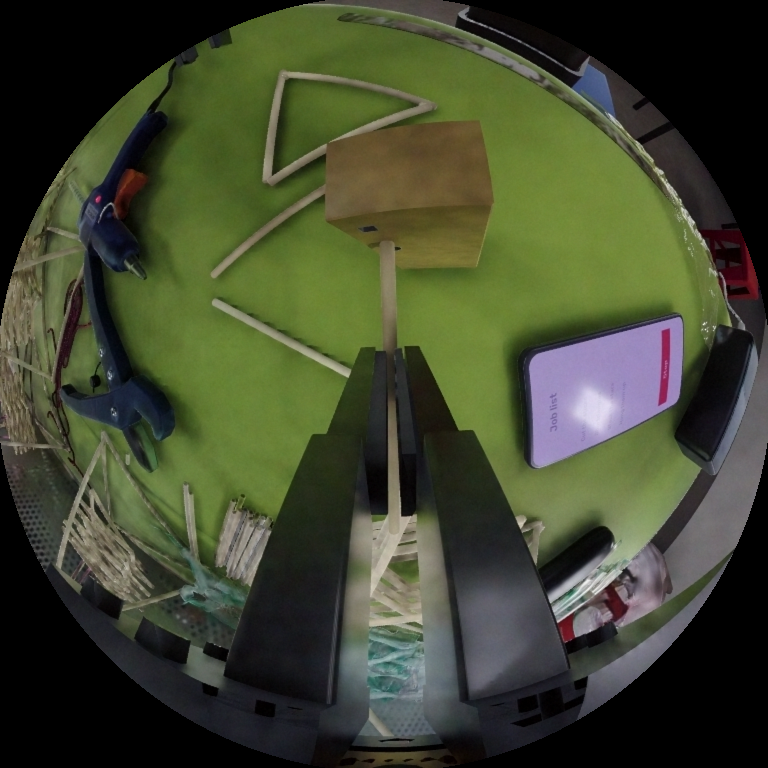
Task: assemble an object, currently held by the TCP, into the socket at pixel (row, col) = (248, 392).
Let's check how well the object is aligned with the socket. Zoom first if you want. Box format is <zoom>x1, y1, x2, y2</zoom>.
<zoom>300, 210, 460, 370</zoom>
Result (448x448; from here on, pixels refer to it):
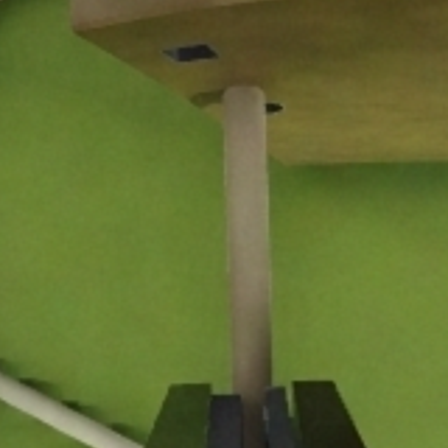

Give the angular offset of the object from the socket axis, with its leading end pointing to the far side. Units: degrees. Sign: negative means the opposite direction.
1.3

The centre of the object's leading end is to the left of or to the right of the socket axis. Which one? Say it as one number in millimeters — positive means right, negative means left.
-1.6

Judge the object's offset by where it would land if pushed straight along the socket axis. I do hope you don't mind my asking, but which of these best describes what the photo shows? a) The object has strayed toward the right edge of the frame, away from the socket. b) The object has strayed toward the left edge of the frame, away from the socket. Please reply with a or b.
b

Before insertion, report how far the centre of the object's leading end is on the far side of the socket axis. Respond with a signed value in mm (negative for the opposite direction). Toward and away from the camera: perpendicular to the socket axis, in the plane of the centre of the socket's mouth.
-9.6

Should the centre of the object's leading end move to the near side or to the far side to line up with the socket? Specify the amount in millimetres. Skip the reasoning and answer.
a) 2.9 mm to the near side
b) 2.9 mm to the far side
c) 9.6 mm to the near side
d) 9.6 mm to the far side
d

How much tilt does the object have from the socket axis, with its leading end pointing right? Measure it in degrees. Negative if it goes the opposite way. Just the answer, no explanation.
0.2

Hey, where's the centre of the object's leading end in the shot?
(243, 89)

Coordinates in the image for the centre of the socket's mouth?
(258, 108)

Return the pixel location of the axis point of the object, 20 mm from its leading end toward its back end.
(249, 280)

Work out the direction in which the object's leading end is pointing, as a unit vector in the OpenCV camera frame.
[-0.03, -0.97, -0.23]

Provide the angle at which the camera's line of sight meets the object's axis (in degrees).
73.2

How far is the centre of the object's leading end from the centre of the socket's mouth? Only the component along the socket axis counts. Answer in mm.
0.2 mm

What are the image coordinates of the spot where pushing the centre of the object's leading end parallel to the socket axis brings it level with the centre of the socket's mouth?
(243, 87)
